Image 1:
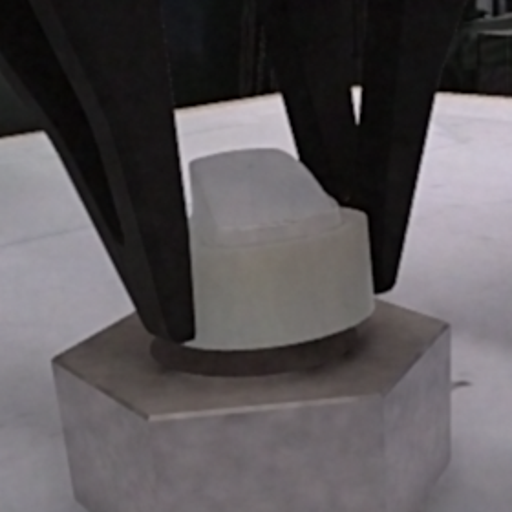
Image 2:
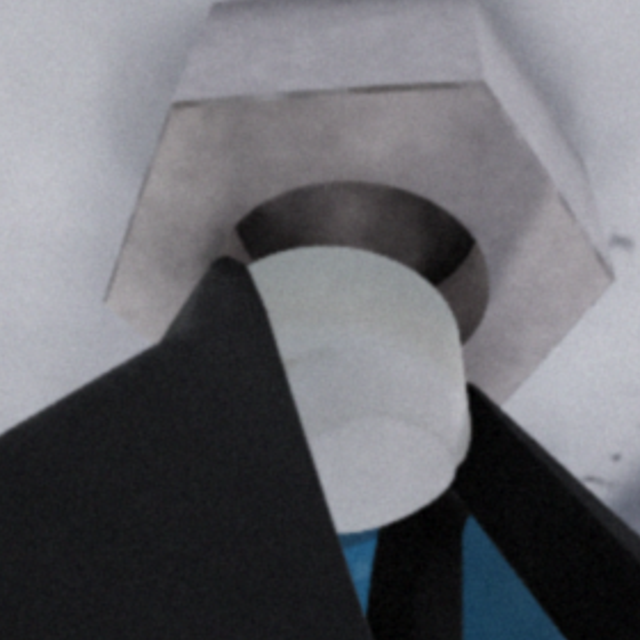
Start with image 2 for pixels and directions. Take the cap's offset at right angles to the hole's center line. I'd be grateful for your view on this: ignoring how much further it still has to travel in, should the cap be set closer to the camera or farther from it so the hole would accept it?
closer
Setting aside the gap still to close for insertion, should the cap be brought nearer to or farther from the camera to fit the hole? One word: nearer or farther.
nearer
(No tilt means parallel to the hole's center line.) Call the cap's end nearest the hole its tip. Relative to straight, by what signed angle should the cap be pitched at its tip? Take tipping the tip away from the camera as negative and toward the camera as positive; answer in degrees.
+5°
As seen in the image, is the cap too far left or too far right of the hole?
Too far left
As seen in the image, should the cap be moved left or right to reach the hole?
Right
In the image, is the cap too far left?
Yes
